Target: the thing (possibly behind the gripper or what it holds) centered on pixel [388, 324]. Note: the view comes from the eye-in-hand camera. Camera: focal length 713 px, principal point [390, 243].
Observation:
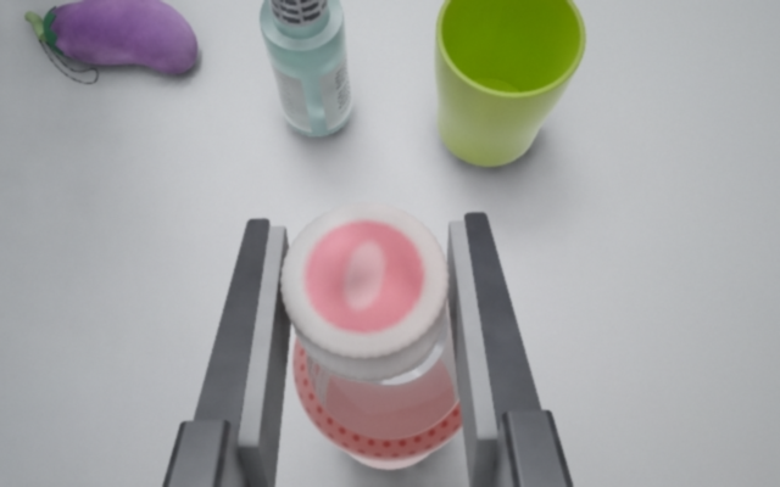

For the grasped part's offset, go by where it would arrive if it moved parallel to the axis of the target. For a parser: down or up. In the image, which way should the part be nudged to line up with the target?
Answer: up
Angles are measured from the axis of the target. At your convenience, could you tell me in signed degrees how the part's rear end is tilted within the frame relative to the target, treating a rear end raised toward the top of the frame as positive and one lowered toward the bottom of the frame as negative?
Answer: +4°
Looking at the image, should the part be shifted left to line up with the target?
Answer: No
